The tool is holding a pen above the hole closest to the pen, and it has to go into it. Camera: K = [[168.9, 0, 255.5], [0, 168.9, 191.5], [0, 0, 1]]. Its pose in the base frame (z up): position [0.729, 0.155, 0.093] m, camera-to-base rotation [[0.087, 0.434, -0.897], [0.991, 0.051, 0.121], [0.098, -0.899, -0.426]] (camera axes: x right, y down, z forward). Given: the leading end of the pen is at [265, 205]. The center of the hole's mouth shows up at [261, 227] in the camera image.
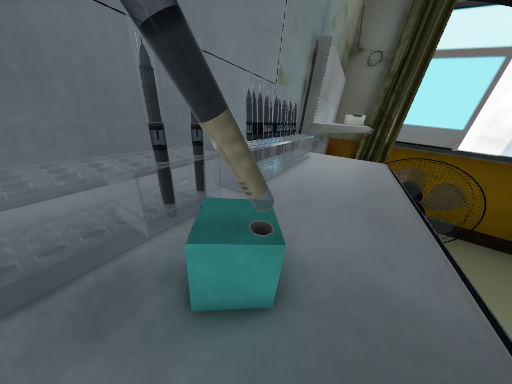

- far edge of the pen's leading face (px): [264, 198]
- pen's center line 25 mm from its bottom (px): [241, 163]
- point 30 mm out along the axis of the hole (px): [269, 167]
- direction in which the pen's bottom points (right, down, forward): [0.38, 0.66, 0.65]
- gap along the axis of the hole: 12 mm
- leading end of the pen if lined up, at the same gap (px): [264, 206]
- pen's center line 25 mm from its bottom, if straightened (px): [273, 150]
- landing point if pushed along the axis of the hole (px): [262, 226]
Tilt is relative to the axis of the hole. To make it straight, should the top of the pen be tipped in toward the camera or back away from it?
It should be tipped 23.4 degrees back away from the camera.
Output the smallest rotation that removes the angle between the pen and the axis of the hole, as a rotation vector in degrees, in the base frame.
[-30, -16, 0]
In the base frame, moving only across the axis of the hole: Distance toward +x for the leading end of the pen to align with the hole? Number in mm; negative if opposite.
1
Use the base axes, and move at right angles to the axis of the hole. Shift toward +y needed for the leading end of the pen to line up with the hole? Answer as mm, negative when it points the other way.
0
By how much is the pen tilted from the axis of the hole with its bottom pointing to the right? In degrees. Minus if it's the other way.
25.0
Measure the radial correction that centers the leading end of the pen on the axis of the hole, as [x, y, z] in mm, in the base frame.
[0.5, -0.5, 0.0]
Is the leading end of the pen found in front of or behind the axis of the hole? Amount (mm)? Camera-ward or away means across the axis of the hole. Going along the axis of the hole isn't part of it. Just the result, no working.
behind, 1 mm
